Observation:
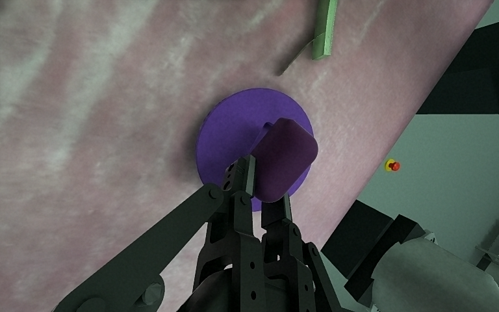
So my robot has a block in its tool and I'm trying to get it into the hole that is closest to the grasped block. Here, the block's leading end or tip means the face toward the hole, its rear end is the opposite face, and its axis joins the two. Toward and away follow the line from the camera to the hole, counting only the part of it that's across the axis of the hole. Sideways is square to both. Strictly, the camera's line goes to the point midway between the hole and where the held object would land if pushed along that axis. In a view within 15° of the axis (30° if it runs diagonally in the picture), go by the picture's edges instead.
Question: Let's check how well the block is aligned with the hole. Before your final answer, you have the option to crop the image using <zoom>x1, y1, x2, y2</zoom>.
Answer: <zoom>210, 90, 340, 220</zoom>
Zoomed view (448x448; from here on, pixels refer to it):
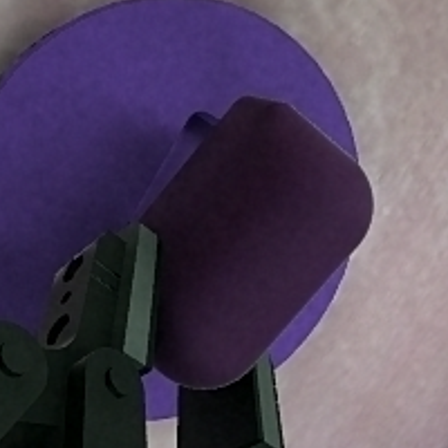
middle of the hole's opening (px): [178, 225]
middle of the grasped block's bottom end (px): [200, 222]
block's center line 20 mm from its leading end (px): [232, 248]
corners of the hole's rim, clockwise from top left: [196, 104], [269, 154], [162, 336], [83, 299]
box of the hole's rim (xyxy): [83, 104, 269, 336]
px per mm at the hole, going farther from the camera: 3.0
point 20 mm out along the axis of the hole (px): [206, 241]
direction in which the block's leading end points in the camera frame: [-0.25, -0.30, 0.92]
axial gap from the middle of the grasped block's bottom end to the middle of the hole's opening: 25.3 mm
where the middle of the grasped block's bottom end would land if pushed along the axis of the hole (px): [165, 203]
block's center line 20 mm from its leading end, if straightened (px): [237, 241]

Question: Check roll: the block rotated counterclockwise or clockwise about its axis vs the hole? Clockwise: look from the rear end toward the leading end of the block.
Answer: clockwise

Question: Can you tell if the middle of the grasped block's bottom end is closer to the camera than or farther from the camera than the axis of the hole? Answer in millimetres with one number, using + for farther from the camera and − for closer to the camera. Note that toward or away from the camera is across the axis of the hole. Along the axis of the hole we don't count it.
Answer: -7.2

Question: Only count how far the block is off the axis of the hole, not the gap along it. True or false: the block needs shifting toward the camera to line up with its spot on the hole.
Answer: False

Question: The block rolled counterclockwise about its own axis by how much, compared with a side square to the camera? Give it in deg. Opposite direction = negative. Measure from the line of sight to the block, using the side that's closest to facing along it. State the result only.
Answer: 1

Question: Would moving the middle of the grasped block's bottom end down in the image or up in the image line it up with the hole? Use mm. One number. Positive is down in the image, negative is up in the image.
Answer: 3.7

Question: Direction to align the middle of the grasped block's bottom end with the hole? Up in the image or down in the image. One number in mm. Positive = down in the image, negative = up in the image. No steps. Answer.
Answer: 3.7

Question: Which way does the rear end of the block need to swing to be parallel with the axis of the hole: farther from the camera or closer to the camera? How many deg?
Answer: 0°
